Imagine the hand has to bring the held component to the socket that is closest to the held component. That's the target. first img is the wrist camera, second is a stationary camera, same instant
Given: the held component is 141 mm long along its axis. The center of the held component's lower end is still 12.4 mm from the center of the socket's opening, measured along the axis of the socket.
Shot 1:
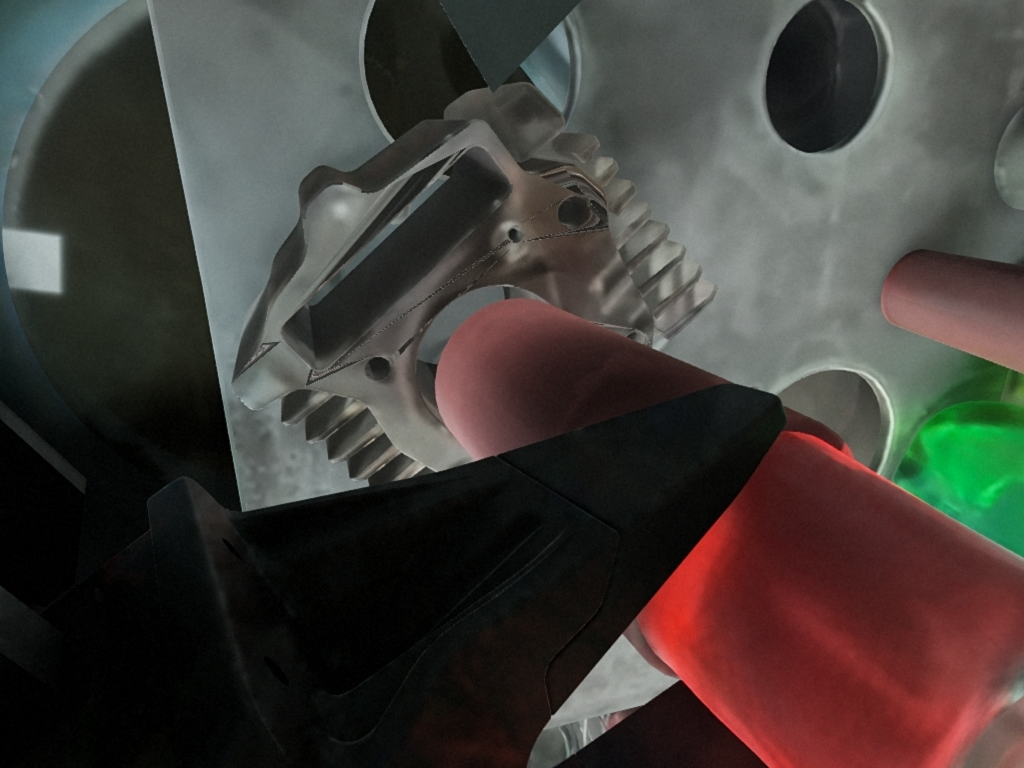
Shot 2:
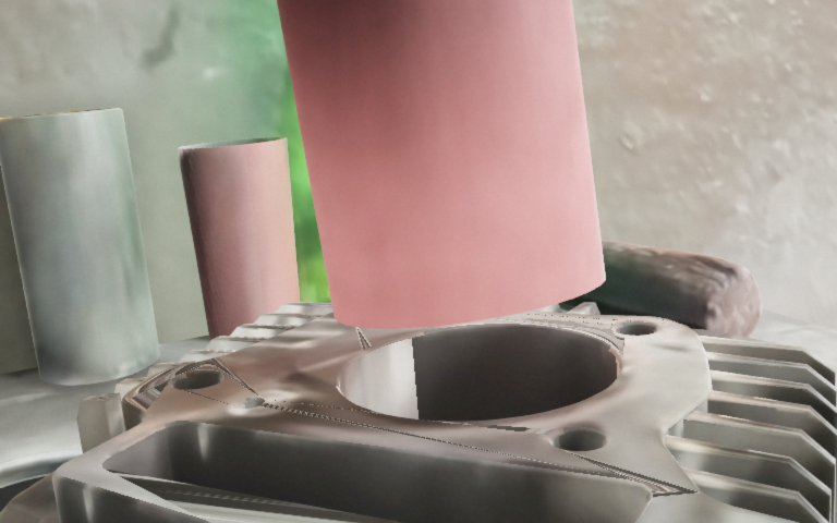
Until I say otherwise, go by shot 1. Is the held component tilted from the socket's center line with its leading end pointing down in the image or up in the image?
Down

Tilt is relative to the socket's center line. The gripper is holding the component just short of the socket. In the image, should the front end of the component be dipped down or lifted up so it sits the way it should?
up
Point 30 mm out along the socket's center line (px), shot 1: (529, 403)
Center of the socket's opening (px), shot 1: (497, 365)
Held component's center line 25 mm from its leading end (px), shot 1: (553, 408)
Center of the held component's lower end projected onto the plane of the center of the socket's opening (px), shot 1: (501, 365)

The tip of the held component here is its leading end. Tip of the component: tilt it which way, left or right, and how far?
6° to the right

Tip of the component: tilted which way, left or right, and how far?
6° to the left

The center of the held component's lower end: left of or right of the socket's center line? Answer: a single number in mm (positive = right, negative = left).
1.4
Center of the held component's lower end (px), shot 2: (468, 293)
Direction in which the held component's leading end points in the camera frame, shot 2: [0.16, 0.98, 0.13]
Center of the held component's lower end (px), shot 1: (514, 379)
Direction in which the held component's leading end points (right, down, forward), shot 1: [-0.39, -0.30, 0.87]
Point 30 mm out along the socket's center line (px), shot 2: (465, 191)
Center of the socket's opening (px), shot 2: (477, 364)
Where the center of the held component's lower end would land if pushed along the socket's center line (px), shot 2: (473, 362)

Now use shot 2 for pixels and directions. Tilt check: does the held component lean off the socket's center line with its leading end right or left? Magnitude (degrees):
4° right
